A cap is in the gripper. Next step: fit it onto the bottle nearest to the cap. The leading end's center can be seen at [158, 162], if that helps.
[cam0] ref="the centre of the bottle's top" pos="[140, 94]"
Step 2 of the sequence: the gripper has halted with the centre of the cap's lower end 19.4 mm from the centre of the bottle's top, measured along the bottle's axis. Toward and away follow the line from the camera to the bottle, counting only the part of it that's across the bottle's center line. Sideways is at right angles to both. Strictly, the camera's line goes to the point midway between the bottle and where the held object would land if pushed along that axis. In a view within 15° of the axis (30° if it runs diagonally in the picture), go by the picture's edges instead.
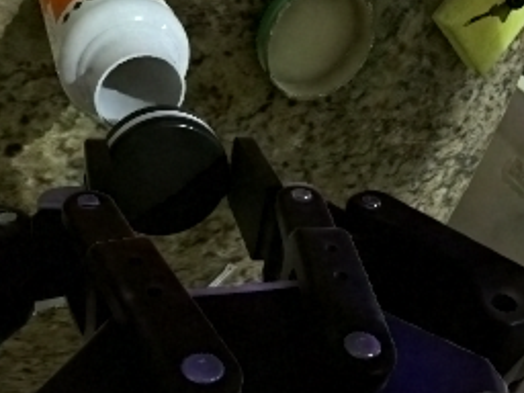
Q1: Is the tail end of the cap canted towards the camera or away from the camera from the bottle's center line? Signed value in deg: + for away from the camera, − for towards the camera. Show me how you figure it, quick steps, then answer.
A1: If it were straight, the cap would be seen about 41° from end-on
It's seen about 28° from end-on
Its tail end leans 41 - 28 = 13° towards the camera, so its leading end points away from the camera
Answer: -13
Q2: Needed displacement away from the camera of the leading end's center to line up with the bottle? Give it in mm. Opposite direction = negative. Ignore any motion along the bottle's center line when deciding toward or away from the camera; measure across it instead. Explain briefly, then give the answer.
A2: Leading end at [158, 162], bottle at [140, 94]
Gap along the axis ≈ 19.4 mm
Pushed straight on, it lands at [143, 129]
Its miss has a component of 32.9 px away from the camera
Scale that way ≈ 2.35 px/mm
Offset = 32.9 / 2.35 = 14.0 mm
Answer: -14.0
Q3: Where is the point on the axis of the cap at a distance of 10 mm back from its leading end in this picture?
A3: [164, 176]
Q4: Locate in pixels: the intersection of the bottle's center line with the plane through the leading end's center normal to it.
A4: [156, 126]
